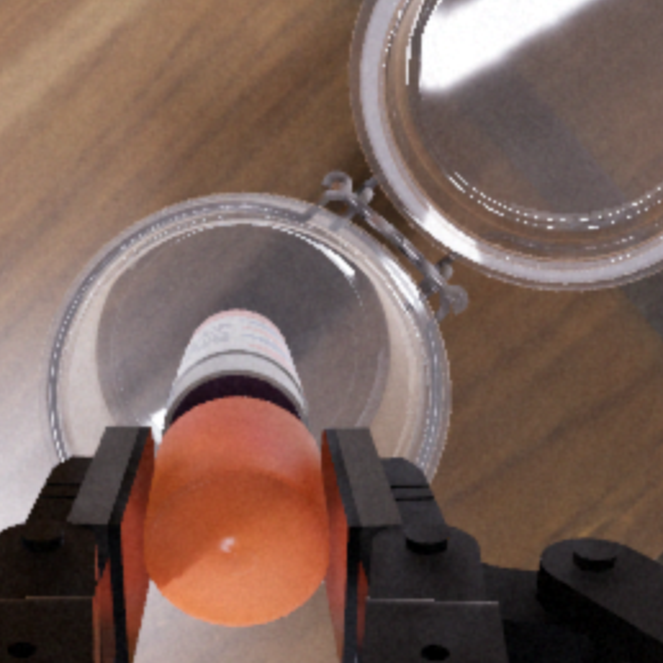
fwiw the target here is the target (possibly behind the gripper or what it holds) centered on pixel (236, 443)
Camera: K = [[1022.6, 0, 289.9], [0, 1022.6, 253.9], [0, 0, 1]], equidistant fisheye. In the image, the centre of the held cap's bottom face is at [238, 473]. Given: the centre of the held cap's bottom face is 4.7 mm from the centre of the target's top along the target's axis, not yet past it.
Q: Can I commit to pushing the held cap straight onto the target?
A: Not yet. Swing the held cap's back end 13 degrees toward the top of the picture, pivoting on its leading end. Shift the held cap 0.4 cm toward the top of the picture. Then push it straight on.
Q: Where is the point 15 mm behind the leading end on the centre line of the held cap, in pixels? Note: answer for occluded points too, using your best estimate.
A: [237, 519]
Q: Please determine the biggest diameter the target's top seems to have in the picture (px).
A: 151
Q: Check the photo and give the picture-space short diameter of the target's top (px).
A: 145
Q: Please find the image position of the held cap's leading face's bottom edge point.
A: [239, 545]
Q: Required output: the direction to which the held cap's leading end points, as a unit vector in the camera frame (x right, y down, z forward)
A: [-0.04, -0.26, 0.97]
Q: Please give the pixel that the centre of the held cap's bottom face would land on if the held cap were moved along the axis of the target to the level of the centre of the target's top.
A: [238, 466]
